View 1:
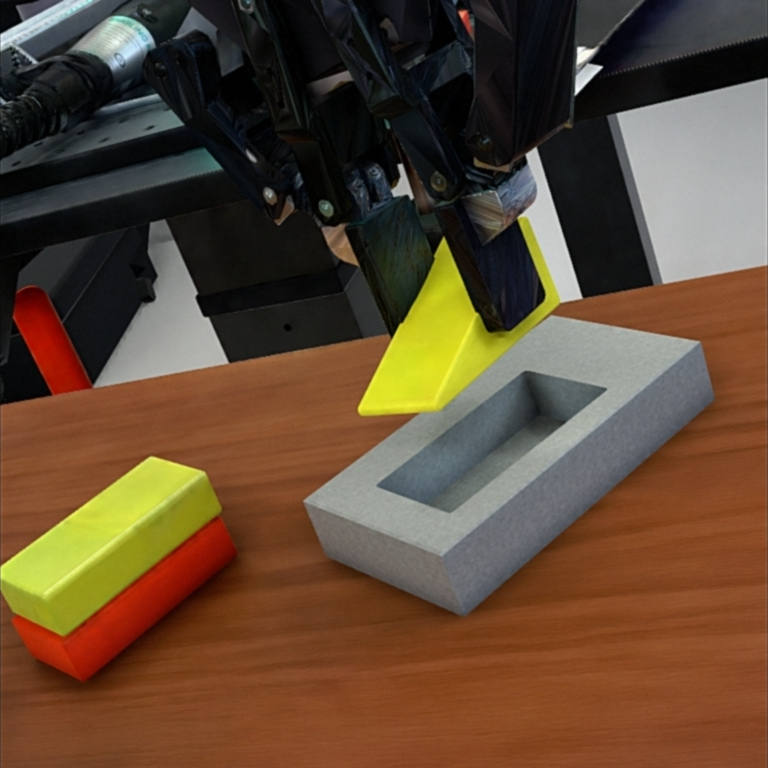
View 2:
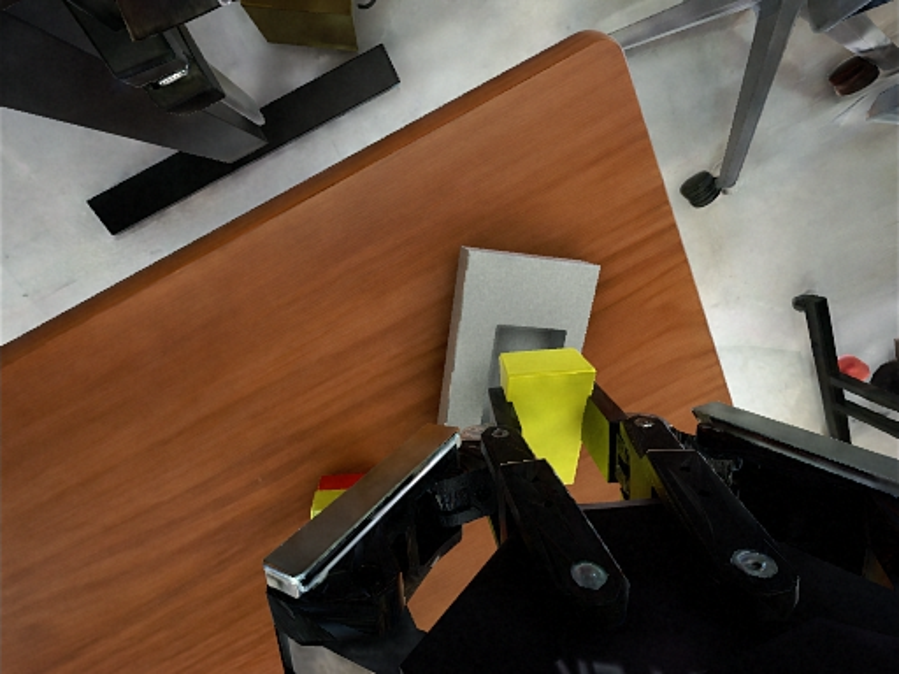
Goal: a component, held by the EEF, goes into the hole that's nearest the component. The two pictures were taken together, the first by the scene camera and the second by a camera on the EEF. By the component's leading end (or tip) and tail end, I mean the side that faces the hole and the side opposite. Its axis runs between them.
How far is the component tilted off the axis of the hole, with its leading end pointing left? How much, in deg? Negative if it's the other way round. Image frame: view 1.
-4
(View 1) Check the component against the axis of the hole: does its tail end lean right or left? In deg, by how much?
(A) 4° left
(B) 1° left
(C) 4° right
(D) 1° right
A
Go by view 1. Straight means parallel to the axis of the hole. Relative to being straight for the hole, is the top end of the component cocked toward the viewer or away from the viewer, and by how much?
Away from the viewer, 7°
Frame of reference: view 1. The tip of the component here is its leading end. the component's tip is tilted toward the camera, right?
yes
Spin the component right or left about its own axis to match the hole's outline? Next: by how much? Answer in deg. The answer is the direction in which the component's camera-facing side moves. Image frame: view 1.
left, 11°
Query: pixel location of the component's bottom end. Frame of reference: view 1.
(463, 359)
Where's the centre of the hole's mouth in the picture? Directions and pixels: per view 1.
(492, 437)
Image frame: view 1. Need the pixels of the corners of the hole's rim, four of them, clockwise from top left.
(373, 486), (525, 369), (608, 388), (453, 514)
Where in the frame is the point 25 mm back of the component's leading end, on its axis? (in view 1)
(427, 277)
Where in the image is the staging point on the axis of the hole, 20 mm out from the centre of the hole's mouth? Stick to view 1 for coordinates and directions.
(471, 376)
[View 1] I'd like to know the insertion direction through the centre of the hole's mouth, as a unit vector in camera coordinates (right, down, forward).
[0.31, 0.84, 0.44]
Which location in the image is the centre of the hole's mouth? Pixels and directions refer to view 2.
(520, 392)
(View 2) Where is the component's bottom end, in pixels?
(538, 419)
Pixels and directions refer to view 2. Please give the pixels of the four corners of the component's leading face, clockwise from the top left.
(498, 352), (574, 346), (574, 480), (505, 484)
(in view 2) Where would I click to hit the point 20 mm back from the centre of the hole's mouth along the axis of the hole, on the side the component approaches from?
(534, 411)
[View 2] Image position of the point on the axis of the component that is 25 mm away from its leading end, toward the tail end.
(552, 450)
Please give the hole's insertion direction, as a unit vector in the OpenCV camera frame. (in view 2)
[-0.14, -0.29, 0.95]
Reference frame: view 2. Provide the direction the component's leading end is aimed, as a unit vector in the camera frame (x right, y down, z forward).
[0.00, -0.26, 0.96]
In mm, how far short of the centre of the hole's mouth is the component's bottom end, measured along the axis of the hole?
25.6 mm
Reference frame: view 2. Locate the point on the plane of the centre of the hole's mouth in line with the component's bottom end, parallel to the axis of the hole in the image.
(519, 393)
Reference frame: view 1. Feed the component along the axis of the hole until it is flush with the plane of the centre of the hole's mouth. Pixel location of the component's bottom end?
(490, 437)
